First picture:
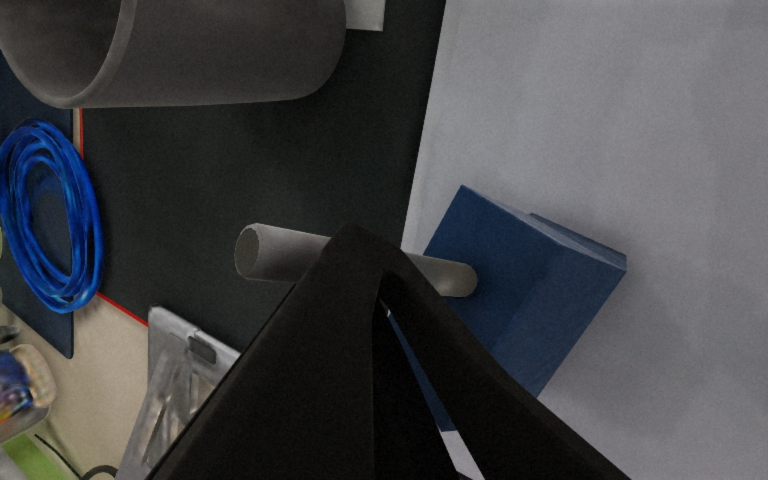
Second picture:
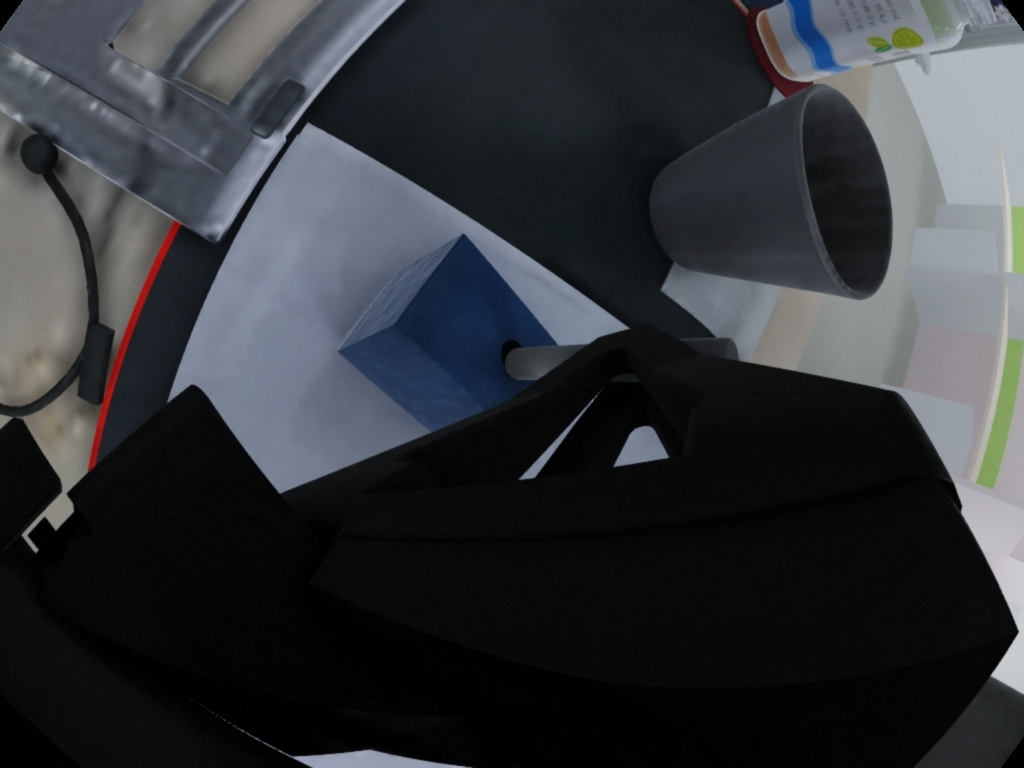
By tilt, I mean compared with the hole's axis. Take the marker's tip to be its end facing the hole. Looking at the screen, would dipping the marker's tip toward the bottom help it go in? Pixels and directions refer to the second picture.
Yes
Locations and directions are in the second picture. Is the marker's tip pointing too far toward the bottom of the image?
No
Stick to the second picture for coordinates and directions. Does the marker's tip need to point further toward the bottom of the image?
Yes
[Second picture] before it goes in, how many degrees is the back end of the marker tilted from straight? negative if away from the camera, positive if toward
+7°
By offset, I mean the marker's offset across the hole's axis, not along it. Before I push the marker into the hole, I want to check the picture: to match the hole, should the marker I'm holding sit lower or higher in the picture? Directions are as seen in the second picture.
higher
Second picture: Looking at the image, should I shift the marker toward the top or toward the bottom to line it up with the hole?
Shift it toward the top of the image.
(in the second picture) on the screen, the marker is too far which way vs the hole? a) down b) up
a
